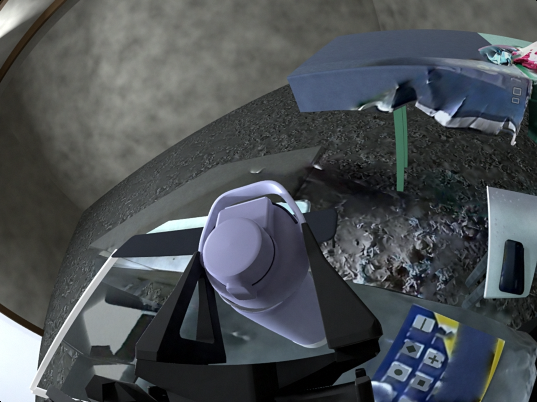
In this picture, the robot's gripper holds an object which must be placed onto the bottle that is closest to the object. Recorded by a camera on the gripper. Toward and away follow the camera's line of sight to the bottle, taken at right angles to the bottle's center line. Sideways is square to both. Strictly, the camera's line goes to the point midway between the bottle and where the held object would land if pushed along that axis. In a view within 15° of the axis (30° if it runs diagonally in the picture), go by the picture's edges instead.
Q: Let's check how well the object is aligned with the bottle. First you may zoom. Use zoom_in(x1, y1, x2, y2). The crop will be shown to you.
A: zoom_in(180, 180, 360, 360)
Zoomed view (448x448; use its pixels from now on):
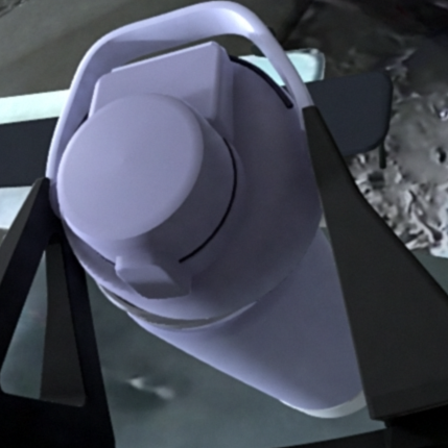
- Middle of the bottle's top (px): [177, 215]
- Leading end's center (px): [202, 197]
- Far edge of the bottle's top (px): [127, 156]
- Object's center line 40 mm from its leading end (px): [136, 127]
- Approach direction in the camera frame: [0.38, 0.65, 0.66]
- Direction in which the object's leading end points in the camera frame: [0.35, 0.59, 0.73]
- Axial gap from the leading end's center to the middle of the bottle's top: 6.0 mm
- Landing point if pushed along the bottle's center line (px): [210, 207]
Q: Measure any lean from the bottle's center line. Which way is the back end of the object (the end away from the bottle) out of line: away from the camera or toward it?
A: Toward it
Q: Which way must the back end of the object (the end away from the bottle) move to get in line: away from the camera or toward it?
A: Away from the camera
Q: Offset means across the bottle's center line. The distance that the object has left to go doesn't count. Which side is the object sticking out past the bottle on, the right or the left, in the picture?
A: right
